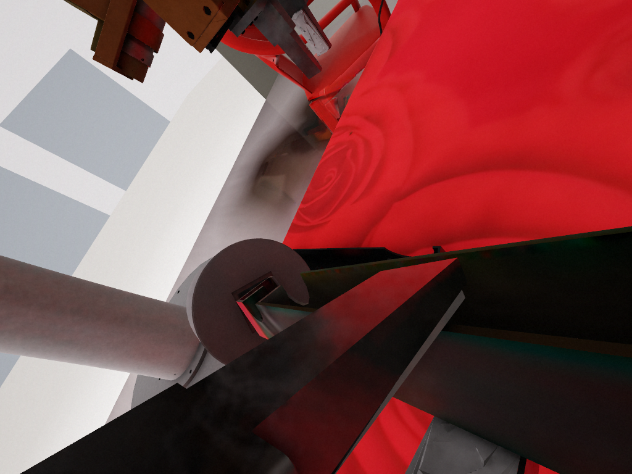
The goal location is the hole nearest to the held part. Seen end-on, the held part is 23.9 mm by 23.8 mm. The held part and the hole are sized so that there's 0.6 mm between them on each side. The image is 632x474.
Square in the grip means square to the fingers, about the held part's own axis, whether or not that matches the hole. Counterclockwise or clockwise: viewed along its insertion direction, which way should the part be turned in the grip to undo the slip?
It should be turned clockwise in the grip.
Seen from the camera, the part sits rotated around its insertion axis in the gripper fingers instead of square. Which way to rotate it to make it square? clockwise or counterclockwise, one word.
clockwise
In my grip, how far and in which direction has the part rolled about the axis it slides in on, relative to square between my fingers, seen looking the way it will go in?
10° counterclockwise
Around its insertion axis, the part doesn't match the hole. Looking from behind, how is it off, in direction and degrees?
Counter-clockwise by 7°
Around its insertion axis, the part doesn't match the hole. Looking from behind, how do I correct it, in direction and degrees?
Clockwise by 7°
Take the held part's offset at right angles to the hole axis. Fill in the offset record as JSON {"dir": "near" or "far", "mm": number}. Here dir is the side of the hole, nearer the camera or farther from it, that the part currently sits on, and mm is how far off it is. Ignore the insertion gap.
{"dir": "near", "mm": 7.0}
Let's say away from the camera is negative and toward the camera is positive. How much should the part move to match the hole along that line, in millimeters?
-7.0 mm
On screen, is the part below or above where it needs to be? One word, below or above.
below
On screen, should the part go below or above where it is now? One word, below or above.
above
